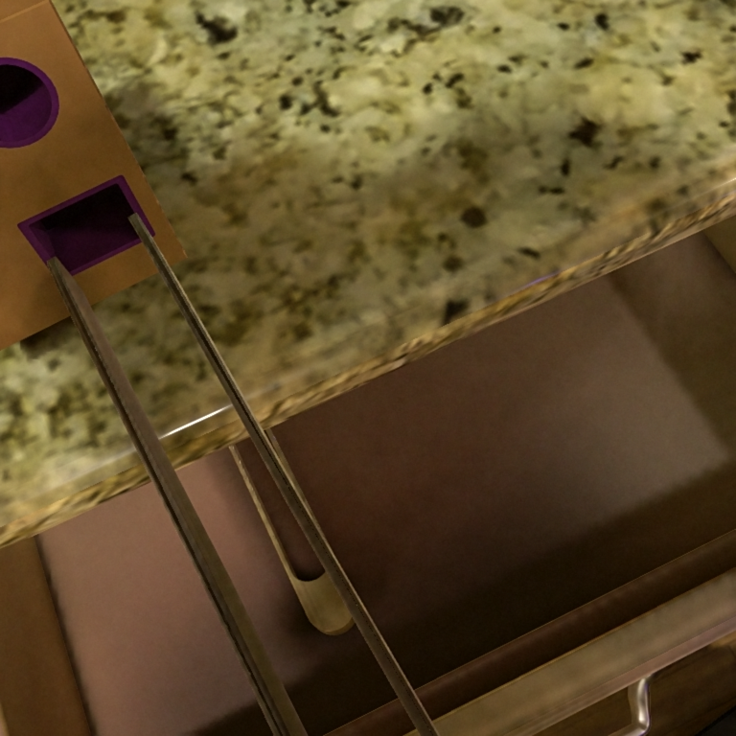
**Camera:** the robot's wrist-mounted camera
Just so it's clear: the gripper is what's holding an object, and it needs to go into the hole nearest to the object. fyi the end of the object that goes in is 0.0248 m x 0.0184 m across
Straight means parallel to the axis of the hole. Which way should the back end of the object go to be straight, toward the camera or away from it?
Toward the camera, by 7.4°.
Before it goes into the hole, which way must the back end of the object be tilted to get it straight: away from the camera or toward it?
The back end must be tilted 7.4° toward the camera.
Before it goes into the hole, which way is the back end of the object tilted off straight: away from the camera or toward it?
The back end is tilted 7.4° away from the camera.
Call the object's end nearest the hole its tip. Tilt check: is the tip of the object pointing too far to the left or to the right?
left
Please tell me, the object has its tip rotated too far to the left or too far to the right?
Too far to the left.
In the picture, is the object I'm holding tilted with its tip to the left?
Yes
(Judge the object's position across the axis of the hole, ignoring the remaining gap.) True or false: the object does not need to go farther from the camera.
False
